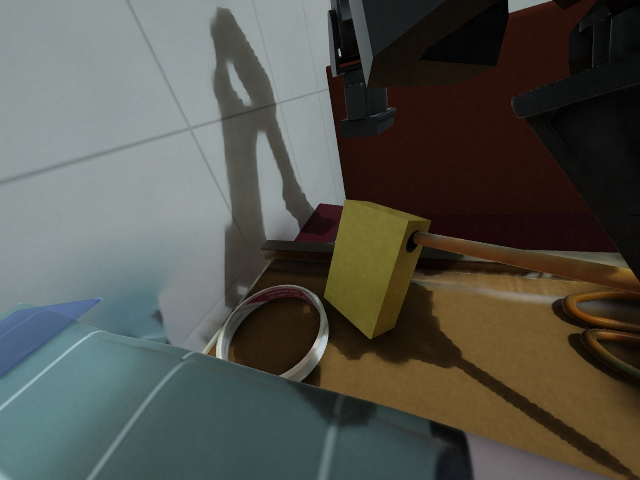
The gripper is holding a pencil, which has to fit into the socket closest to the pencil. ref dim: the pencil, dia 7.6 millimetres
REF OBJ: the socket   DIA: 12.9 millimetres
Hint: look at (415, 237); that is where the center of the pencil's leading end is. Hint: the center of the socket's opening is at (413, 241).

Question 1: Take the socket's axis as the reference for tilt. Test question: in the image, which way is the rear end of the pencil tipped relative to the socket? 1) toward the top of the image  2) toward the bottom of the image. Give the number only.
1
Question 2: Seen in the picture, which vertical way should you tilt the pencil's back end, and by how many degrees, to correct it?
Down, 9°
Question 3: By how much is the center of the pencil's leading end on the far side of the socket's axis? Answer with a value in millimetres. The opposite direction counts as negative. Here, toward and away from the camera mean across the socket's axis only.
-2.1
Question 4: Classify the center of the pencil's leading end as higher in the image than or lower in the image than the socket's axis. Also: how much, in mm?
higher, 2.8 mm
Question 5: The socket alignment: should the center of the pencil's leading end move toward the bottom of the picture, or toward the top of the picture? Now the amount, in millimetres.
down, 2.8 mm
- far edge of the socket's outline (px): (418, 243)
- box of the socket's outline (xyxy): [406, 231, 419, 251]
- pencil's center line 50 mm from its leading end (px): (526, 259)
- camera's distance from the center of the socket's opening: 14.6 cm
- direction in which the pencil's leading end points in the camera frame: [-0.62, -0.20, 0.76]
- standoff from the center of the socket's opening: 1.0 mm
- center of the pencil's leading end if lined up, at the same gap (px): (414, 242)
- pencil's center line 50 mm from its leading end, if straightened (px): (519, 277)
